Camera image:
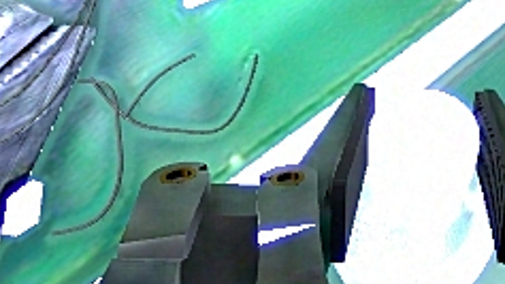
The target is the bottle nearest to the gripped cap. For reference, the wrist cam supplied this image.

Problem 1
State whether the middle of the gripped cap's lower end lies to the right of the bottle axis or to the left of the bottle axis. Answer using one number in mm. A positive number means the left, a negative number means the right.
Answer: 2.1
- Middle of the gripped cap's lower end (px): (422, 158)
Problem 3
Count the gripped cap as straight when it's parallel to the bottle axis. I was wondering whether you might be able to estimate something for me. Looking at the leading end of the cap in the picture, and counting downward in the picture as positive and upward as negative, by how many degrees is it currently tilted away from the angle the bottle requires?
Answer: +13.2°
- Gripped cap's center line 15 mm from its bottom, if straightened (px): (424, 144)
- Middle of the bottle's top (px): (425, 179)
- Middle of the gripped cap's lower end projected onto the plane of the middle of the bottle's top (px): (419, 178)
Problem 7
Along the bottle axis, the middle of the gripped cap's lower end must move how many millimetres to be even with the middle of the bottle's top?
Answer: Can't tell exactly from nearly end-on: roughly 14 to 33 mm. A side view would help.
